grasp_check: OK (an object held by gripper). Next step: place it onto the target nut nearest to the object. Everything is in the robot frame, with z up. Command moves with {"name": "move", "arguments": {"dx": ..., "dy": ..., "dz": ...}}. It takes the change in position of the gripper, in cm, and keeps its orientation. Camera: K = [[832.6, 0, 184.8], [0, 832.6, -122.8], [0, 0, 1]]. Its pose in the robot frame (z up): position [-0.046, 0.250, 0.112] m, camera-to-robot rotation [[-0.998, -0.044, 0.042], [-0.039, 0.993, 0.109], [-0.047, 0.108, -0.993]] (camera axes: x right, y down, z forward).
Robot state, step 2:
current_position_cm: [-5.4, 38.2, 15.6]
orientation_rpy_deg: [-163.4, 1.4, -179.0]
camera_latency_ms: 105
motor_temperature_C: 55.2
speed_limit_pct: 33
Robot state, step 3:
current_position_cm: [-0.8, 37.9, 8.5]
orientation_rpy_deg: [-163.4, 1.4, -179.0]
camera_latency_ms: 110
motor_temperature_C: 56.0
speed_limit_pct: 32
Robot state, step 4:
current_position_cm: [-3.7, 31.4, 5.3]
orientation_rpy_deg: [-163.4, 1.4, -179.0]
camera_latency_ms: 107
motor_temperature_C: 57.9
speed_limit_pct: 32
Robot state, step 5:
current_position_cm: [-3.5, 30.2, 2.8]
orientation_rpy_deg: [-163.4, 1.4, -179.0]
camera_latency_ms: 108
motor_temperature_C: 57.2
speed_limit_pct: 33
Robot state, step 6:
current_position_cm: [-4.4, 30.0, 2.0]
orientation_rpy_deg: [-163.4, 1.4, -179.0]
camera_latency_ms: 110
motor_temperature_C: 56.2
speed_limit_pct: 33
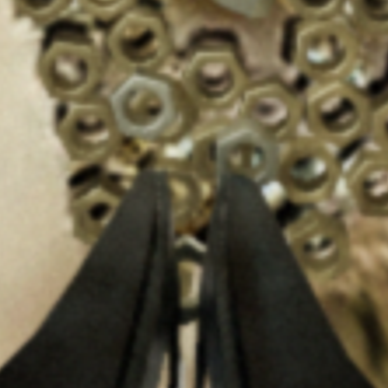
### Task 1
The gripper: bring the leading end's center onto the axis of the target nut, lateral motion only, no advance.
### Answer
{"name": "move", "arguments": {"dx": 0.3, "dy": -0.4, "dz": 0.0}}
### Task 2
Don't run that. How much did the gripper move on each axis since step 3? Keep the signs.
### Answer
[-3.6, -7.9, -6.5]
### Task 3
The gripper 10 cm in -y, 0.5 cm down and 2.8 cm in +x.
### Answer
{"name": "move", "arguments": {"dx": 2.8, "dy": -10.0, "dz": -0.5}}
